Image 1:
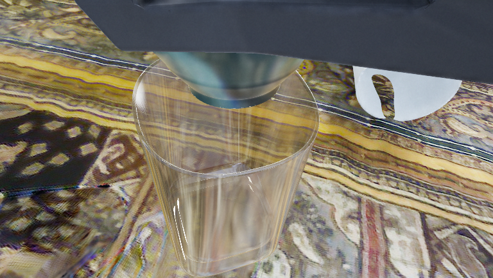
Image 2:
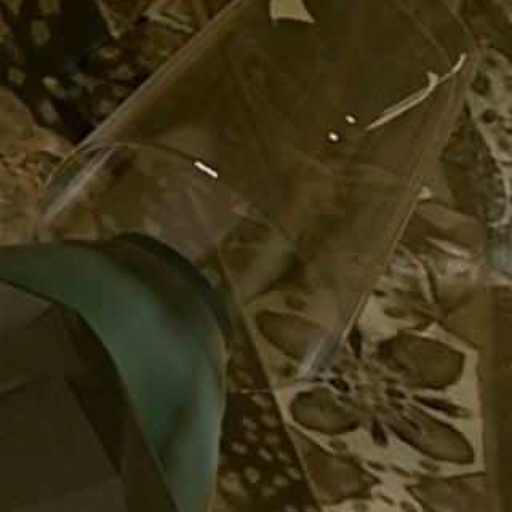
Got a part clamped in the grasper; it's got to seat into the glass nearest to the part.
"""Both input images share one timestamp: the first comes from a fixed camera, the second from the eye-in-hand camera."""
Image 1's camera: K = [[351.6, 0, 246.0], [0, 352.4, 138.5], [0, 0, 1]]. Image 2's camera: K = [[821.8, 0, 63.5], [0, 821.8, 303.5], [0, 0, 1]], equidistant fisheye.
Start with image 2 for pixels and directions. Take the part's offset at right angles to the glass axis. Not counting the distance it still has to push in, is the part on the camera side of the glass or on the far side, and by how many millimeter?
On the camera side, 3.1 mm.
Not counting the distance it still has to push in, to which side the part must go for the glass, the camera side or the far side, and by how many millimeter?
To the far side, 3.1 mm.
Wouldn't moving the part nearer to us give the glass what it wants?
No
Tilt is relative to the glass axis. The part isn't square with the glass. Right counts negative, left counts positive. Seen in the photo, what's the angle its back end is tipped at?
8°
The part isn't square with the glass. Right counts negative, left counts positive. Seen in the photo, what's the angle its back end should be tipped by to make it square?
-8°
